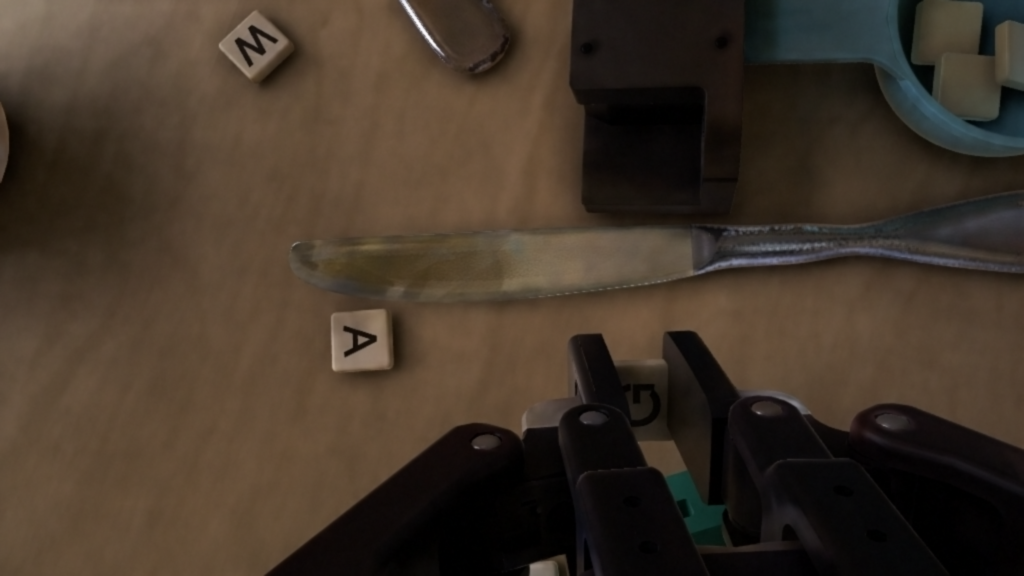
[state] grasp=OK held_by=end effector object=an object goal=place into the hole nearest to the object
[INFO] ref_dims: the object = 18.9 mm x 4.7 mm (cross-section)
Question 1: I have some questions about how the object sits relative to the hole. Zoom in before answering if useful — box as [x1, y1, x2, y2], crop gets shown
[540, 296, 820, 576]
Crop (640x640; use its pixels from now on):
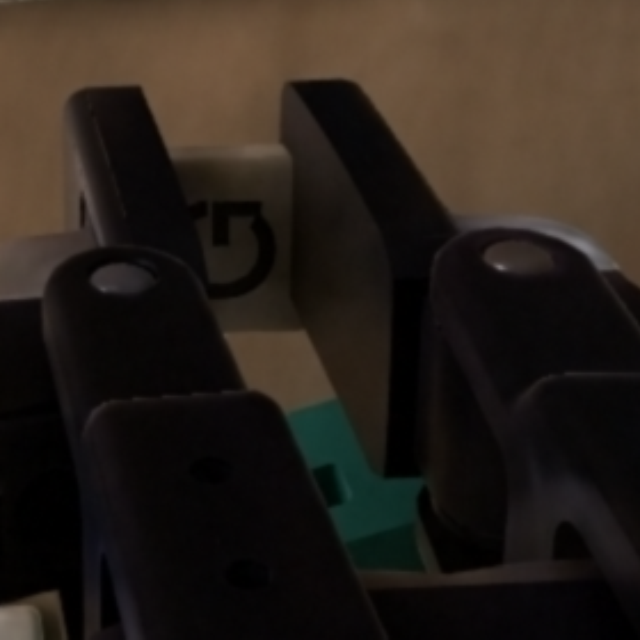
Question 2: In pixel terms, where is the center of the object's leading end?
[217, 326]
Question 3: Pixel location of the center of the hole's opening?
[249, 509]
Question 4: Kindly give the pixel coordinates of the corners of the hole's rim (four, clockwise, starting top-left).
[147, 518], [336, 461], [356, 499], [159, 558]
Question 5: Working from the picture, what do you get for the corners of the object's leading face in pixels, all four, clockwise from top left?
[124, 318], [307, 314], [313, 335], [125, 338]
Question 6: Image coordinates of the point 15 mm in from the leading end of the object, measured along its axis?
[214, 188]
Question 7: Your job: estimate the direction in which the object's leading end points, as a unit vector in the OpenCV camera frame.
[0.06, 0.97, 0.24]
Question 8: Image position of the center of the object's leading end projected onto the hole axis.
[197, 330]
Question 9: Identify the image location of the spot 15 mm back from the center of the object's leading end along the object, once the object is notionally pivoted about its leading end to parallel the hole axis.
[180, 198]
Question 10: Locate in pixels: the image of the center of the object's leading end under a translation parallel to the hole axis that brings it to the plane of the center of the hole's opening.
[268, 506]
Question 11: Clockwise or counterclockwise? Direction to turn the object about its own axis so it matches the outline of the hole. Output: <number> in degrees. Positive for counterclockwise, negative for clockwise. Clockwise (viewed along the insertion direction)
8
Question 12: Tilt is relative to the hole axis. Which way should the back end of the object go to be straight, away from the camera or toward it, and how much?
Toward the camera, 4 degrees.
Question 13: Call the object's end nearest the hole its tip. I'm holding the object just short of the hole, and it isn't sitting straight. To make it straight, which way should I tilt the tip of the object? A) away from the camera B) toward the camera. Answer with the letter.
A
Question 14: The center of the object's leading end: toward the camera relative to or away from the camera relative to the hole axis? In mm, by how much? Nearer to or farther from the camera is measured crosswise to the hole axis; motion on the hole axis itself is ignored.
Toward, 0.4 mm
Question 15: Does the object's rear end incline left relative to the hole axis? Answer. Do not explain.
No
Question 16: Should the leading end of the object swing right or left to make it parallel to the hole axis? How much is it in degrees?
Right, 13°
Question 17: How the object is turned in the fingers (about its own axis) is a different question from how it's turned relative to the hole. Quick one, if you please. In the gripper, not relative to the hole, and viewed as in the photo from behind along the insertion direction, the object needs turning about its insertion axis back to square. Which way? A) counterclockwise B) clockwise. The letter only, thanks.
A
